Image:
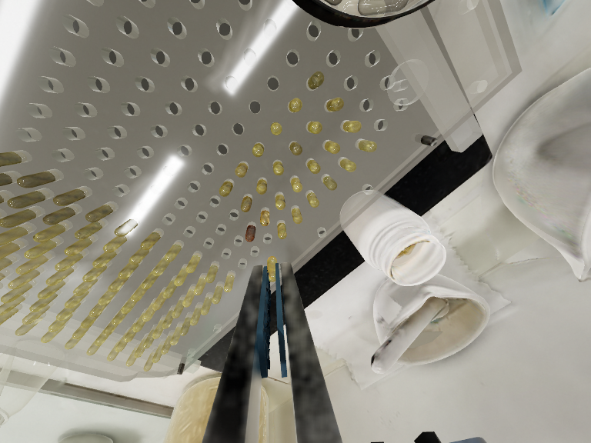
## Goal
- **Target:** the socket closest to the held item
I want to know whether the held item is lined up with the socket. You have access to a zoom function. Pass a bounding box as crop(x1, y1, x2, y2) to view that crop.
crop(210, 210, 310, 310)
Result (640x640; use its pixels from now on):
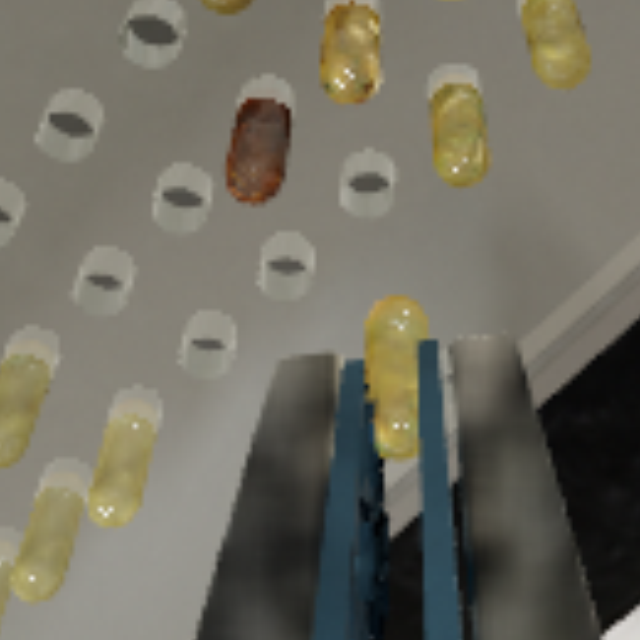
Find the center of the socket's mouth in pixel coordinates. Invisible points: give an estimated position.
(368, 196)
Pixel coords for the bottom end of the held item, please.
(396, 307)
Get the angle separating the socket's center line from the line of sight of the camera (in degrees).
32
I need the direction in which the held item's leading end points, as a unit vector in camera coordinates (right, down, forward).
[-0.13, -0.46, 0.88]
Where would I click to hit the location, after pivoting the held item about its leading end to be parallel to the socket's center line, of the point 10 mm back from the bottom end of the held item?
(397, 374)
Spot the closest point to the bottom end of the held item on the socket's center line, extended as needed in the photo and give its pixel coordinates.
(366, 337)
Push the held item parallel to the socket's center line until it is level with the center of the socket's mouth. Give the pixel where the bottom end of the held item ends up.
(393, 169)
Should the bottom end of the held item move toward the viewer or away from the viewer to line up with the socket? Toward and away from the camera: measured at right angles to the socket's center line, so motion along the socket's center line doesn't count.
away
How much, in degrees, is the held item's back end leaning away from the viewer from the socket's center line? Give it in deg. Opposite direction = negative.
1
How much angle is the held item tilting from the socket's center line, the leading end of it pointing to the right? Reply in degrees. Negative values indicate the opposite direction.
-1
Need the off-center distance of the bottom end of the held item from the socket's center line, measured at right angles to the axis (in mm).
4.7
